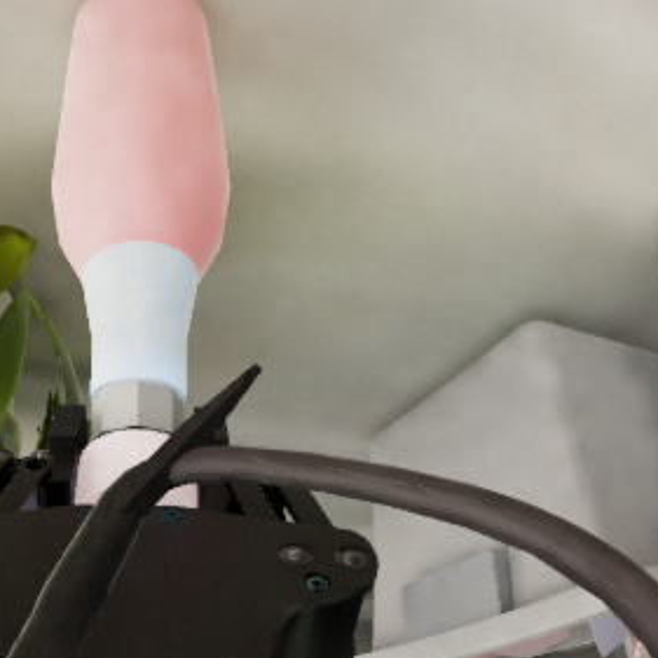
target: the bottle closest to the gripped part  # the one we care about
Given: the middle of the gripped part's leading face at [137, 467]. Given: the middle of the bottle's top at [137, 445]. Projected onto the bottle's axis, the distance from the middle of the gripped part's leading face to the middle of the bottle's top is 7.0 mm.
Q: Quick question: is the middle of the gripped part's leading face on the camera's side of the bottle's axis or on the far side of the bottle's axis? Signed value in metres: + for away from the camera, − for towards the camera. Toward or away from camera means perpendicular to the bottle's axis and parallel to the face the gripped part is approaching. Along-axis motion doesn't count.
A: -0.002
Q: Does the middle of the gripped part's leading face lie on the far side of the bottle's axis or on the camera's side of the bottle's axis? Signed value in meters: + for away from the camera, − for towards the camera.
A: -0.002
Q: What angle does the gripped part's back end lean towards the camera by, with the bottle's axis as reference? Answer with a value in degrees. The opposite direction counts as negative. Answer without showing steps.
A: 15
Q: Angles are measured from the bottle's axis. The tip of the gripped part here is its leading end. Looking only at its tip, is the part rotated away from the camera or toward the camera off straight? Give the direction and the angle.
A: Away from the camera, 15°
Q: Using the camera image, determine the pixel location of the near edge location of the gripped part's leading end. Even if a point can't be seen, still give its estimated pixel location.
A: [139, 429]
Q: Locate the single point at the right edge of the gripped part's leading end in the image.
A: [196, 468]
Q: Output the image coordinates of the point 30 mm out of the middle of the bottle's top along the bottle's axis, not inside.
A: [134, 555]
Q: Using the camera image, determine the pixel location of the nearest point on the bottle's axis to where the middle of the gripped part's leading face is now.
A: [136, 469]
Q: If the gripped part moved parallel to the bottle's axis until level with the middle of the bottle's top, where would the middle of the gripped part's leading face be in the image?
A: [138, 442]
